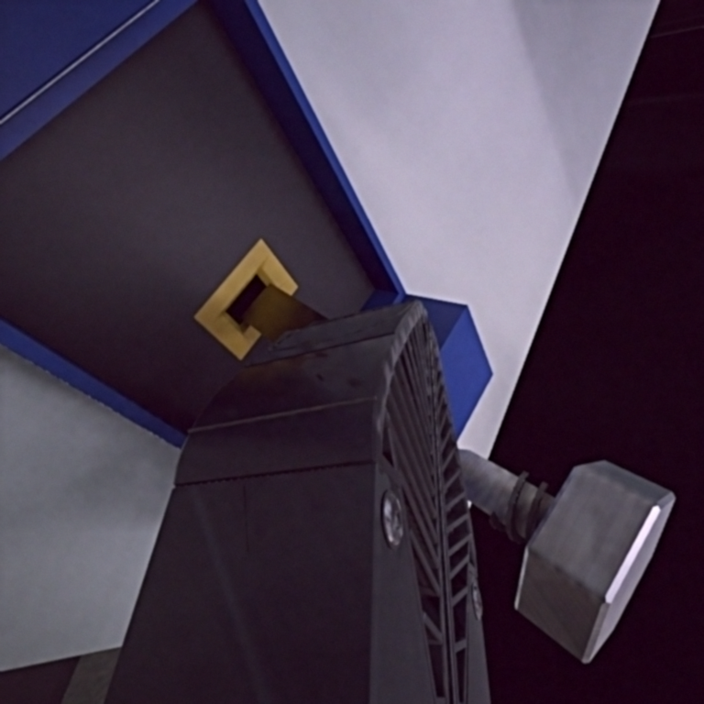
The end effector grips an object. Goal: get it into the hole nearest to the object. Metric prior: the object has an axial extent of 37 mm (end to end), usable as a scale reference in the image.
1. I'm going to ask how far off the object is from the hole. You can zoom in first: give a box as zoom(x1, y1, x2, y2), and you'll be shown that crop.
zoom(190, 230, 330, 370)
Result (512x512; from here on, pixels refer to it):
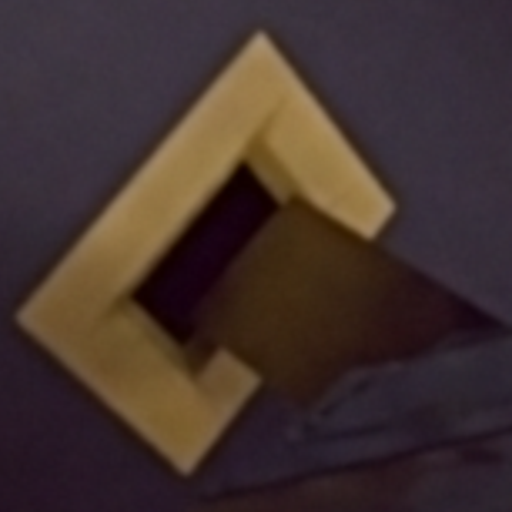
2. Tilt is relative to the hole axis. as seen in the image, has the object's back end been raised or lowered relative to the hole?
it's been lowered.
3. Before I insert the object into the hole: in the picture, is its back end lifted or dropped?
Dropped
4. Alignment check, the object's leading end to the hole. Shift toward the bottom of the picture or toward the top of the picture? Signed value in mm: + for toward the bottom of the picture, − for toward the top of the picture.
0
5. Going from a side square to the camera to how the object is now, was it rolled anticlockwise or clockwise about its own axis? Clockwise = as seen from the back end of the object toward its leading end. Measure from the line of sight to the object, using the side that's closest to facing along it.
Clockwise
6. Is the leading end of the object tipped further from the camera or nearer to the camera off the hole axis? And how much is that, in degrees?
4.4° further
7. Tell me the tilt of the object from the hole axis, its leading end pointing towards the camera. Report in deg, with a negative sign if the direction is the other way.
-4.4
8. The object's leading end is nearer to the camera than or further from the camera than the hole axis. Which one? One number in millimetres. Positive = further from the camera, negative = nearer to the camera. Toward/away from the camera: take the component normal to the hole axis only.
2
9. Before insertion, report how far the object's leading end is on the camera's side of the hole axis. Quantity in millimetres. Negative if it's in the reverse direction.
-2
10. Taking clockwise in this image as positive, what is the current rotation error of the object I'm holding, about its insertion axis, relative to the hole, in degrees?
-6.2°
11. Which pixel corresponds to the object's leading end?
(259, 273)
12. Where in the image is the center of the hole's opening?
(224, 257)
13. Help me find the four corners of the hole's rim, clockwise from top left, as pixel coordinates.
(256, 141), (317, 217), (192, 372), (122, 301)
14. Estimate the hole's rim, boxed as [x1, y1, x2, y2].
[122, 141, 317, 372]
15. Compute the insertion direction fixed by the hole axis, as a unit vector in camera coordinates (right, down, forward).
[-0.73, -0.24, 0.64]
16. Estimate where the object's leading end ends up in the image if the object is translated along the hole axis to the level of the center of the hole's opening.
(247, 269)
